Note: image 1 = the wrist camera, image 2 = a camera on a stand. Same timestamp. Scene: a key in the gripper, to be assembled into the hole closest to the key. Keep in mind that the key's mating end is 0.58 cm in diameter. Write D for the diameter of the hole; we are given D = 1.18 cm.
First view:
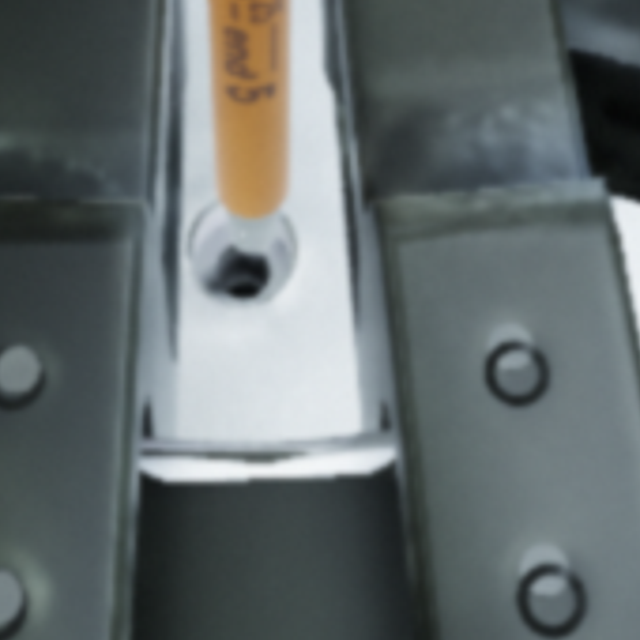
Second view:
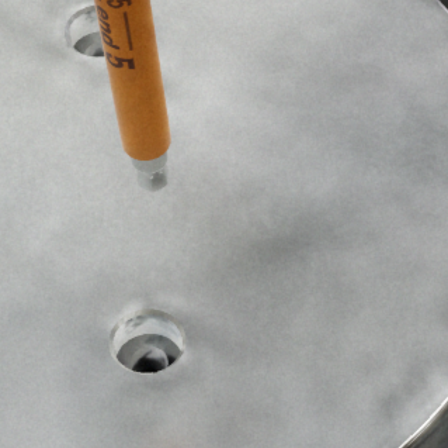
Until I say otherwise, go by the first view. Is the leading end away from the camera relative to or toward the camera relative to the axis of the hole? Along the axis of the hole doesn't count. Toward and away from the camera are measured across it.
Toward

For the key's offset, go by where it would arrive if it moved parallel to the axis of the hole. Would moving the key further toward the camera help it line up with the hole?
No

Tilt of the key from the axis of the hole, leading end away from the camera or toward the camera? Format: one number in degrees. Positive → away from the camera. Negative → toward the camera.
-5

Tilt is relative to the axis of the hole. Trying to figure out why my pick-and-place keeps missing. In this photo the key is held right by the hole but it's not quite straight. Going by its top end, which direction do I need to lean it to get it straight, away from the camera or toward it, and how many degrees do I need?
Toward the camera, 5°

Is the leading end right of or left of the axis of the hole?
Right

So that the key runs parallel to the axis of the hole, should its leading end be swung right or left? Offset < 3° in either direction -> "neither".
neither

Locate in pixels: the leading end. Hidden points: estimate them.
(253,235)

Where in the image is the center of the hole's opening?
(241,250)

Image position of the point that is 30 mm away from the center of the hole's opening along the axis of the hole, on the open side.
(235,146)

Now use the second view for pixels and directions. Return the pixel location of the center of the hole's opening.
(147,341)

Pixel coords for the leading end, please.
(153,181)

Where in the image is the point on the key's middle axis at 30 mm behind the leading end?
(134,66)

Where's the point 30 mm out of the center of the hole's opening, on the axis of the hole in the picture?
(137,235)

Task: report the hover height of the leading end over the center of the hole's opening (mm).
31.0 mm

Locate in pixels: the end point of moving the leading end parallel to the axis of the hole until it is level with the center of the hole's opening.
(162,293)

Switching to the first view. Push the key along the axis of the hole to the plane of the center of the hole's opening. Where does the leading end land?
(258,337)

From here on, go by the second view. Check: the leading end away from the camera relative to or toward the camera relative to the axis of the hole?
Away

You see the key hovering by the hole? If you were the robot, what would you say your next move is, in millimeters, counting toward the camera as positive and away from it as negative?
+9.4 mm
